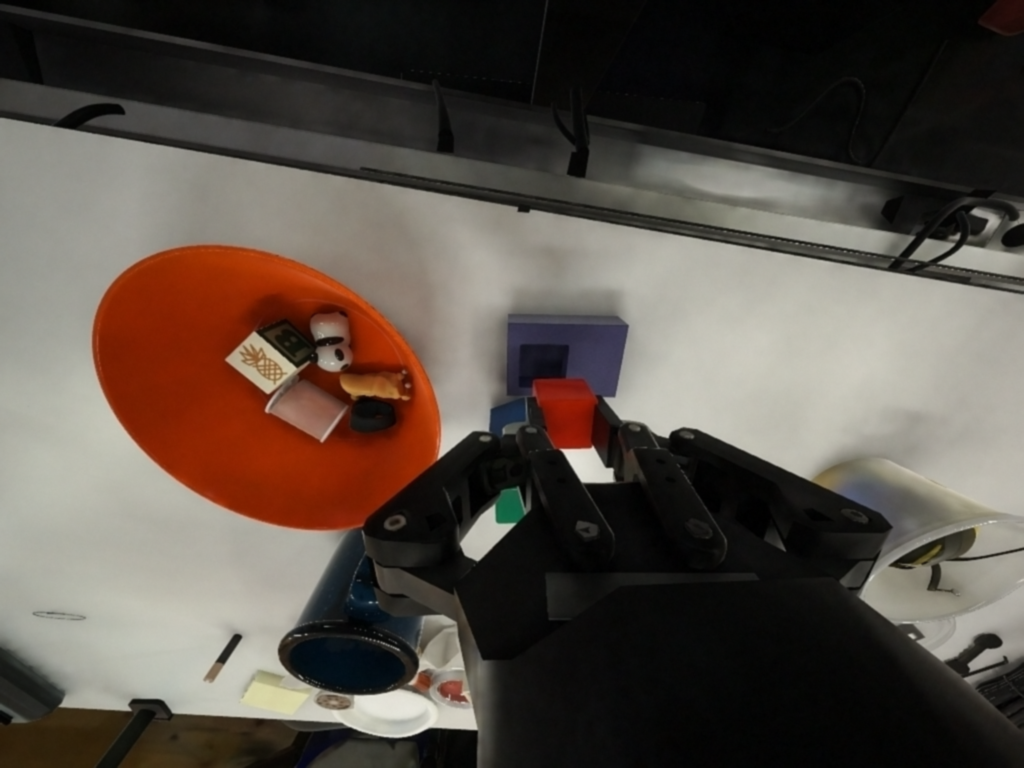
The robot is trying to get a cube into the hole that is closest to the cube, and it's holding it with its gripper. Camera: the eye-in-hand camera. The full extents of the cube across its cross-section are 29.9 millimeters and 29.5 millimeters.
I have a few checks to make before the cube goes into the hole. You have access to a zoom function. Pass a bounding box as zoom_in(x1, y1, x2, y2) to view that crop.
zoom_in(460, 310, 620, 470)
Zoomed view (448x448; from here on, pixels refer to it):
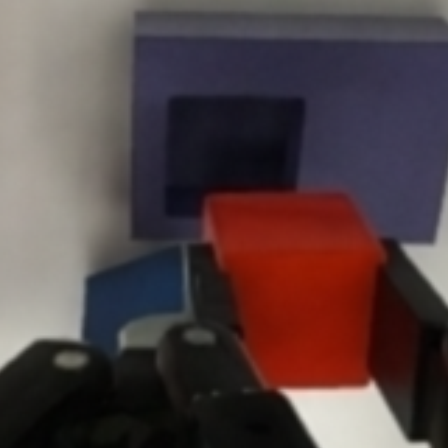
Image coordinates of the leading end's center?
[272, 255]
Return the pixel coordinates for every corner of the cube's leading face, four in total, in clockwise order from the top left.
[203, 191], [348, 189], [336, 315], [200, 317]
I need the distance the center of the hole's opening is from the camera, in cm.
20.8 cm
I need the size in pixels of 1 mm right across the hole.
4.3
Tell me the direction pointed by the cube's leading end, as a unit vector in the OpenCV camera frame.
[-0.03, -0.38, 0.92]
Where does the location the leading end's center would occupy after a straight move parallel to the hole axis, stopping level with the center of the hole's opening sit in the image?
[257, 198]
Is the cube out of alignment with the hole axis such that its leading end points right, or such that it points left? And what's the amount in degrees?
2° left
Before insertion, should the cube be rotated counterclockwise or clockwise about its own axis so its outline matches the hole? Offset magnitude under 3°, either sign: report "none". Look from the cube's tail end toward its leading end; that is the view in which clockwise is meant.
none
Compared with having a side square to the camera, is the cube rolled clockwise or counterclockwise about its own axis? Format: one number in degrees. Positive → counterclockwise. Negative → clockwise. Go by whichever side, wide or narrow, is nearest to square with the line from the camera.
-21
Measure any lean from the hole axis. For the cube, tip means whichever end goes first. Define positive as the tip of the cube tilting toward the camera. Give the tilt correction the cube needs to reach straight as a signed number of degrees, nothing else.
4
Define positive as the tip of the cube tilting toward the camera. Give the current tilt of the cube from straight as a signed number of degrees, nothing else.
-4
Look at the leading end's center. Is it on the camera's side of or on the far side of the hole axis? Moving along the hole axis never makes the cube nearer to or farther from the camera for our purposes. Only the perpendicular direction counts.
Far side
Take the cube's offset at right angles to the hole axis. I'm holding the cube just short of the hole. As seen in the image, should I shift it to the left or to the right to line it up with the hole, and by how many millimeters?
To the left, 3.3 mm
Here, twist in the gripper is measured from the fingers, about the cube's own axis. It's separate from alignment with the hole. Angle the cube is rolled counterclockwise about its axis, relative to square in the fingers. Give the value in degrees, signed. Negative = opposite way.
+1
